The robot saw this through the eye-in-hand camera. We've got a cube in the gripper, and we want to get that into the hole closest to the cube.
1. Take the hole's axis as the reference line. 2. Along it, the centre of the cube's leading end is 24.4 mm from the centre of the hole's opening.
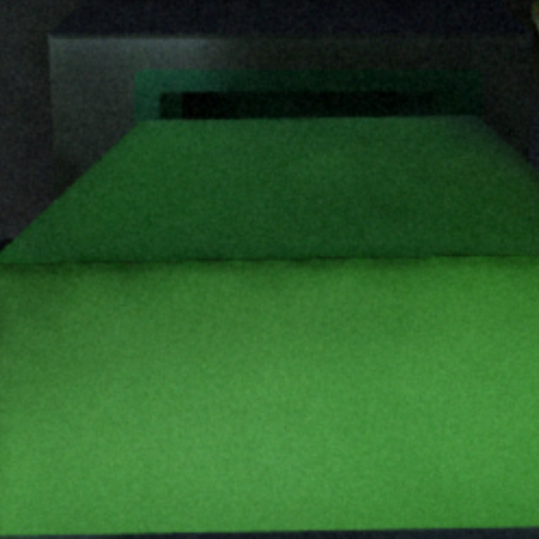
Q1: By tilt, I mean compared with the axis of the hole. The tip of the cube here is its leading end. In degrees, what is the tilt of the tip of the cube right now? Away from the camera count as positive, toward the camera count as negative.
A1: +11°
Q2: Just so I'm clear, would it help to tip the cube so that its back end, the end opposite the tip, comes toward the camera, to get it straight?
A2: No
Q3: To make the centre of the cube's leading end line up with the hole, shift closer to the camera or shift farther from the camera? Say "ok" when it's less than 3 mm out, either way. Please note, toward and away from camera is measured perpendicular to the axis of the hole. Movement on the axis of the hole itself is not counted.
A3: farther
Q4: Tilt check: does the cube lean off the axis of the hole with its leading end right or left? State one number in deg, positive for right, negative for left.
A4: 0
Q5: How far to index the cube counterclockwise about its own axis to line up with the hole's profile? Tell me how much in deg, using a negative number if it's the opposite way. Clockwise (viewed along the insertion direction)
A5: -1
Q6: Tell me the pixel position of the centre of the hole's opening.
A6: (309, 221)
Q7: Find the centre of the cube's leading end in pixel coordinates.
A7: (310, 278)
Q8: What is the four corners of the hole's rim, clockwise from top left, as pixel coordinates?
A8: (159, 92), (459, 91), (451, 344), (165, 347)
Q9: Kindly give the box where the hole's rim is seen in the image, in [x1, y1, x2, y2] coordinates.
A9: [159, 91, 459, 347]
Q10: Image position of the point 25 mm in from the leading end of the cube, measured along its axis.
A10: (311, 356)
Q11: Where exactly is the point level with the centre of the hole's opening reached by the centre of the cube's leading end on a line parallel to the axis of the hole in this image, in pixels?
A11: (309, 204)
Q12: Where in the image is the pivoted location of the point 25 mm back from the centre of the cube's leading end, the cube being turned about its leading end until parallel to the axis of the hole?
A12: (312, 391)
